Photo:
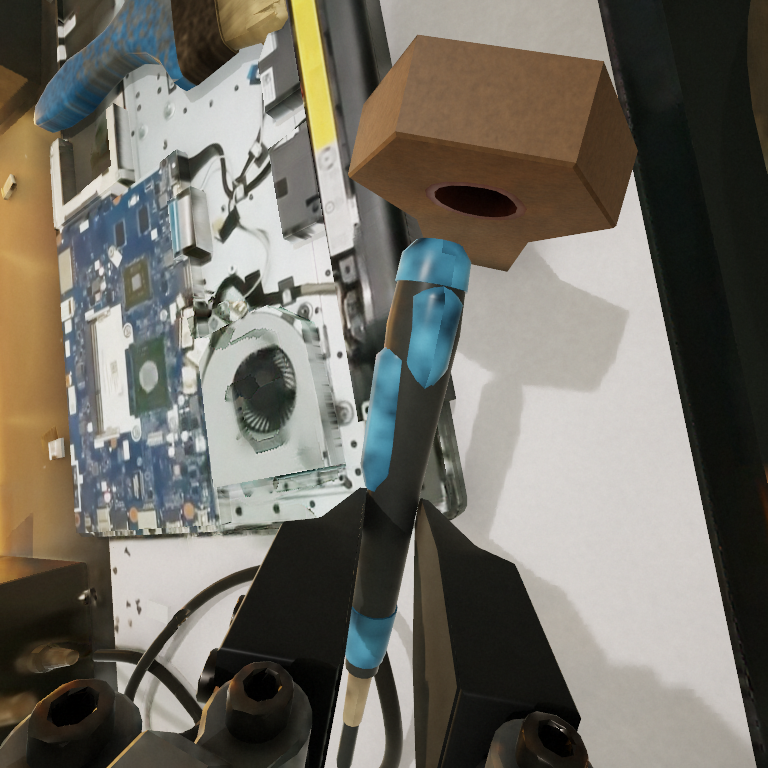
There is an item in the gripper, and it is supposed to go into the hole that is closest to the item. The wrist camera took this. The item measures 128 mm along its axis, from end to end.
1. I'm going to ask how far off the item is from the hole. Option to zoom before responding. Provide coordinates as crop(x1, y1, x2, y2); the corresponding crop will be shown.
crop(280, 140, 650, 510)
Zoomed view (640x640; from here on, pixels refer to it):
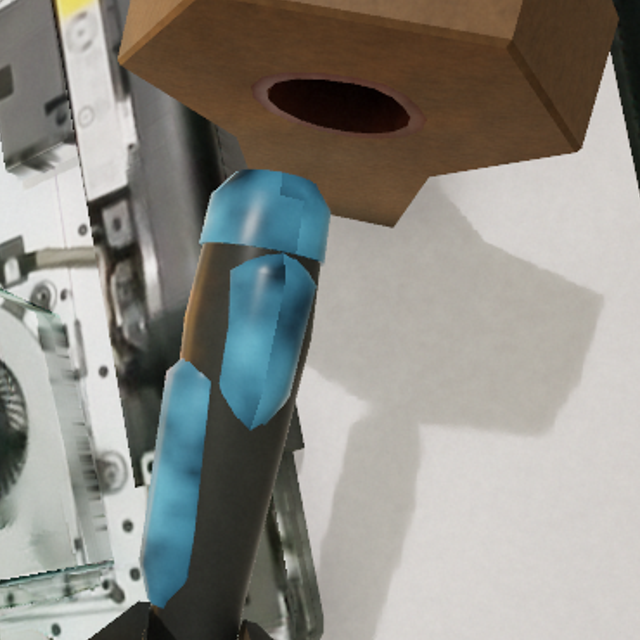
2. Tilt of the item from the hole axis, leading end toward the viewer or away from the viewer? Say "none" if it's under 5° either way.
none
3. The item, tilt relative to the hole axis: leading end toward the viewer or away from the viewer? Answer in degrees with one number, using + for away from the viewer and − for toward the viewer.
-1.1
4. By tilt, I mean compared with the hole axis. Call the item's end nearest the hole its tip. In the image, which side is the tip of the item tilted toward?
Left
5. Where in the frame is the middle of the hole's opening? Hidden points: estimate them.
(338, 107)
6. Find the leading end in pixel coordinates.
(275, 179)
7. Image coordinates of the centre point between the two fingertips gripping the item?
(192, 625)
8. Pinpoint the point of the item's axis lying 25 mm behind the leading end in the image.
(238, 383)
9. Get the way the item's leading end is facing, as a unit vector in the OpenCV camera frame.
[0.17, -0.98, -0.12]
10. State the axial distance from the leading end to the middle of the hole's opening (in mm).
9.8
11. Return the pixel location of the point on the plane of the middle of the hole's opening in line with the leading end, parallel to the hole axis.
(295, 97)
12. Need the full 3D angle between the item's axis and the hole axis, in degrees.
3.6
